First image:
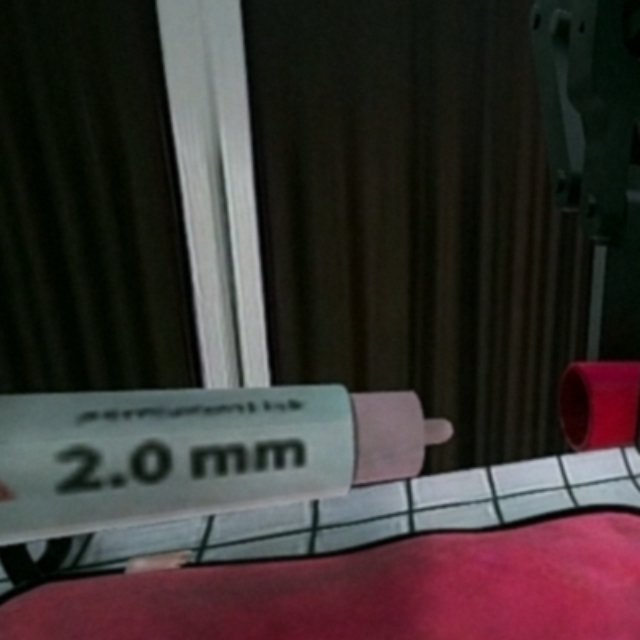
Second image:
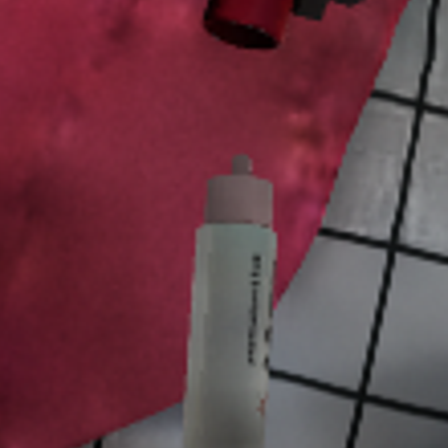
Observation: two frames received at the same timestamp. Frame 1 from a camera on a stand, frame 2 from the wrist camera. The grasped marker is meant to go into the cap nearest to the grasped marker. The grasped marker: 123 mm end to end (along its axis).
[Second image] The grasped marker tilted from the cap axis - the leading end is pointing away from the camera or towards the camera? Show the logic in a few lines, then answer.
If it were straight, the grasped marker would be seen about 78° from end-on
It's seen about 73° from end-on
Its rear end leans 78 - 73 = 5° towards the camera, so its leading end points away from the camera
Answer: away
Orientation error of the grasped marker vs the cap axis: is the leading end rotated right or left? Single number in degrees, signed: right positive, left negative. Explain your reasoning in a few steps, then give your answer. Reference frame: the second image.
Leading end at [241, 153]
50 mm back along its center line: [225, 416]
If it were straight, that would be at [174, 408]
The difference has a component of 49.6 px right
At about 5.39 px/mm, that's 49.6 / 5.39 = 9.2 mm
Its rear end leans asin(9.2 / 50) = 11° that way, so its leading end points left
Answer: -11
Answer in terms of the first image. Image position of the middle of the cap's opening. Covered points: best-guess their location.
[574, 407]
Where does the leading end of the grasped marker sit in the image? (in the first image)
[451, 429]
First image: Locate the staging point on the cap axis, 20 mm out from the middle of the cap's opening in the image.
[464, 415]
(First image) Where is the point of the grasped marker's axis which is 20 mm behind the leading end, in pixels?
[306, 442]
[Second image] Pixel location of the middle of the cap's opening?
[241, 35]
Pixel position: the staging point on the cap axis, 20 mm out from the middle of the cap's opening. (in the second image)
[216, 131]
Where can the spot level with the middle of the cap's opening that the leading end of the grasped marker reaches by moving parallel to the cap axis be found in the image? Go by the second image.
[270, 43]
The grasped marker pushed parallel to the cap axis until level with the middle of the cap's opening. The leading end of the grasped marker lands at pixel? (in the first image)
[586, 417]
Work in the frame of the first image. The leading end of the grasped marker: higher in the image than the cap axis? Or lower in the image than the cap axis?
lower
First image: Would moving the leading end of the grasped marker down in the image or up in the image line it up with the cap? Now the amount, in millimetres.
2.0 mm up
